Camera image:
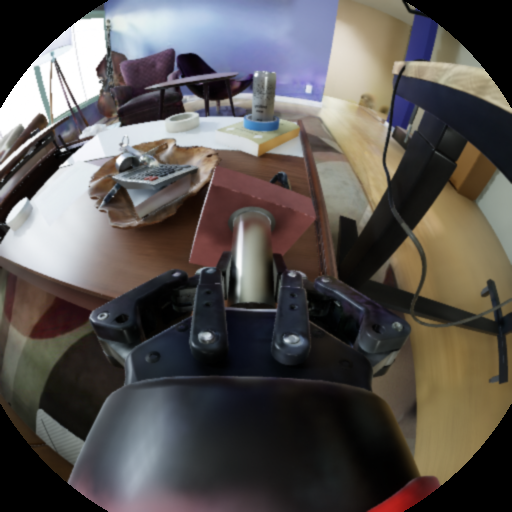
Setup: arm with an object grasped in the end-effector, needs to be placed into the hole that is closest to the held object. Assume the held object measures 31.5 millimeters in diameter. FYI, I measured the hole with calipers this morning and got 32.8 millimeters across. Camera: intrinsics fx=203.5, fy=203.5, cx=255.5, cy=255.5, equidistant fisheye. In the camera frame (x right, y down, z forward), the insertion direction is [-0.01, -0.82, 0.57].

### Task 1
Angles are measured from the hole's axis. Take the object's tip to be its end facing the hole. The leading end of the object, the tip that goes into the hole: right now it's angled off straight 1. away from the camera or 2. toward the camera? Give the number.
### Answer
1
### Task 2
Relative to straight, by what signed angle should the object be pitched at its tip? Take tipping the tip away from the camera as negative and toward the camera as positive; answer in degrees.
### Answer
+2°
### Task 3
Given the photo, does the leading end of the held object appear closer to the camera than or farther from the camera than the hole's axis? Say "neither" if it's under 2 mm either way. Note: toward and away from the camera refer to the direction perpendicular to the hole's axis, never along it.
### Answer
neither
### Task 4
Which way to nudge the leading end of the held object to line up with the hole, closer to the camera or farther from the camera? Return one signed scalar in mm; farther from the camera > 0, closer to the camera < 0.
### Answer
0.2
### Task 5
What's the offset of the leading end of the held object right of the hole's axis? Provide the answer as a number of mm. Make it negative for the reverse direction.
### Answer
0.3
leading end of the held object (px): x=252, y=225
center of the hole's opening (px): x=251, y=224
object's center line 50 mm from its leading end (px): x=251, y=275
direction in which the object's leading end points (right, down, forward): [-0.01, -0.80, 0.60]
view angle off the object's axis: 44°
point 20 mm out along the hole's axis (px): x=251, y=242
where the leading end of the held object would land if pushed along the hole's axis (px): x=252, y=224
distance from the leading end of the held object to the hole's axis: 0.3 mm
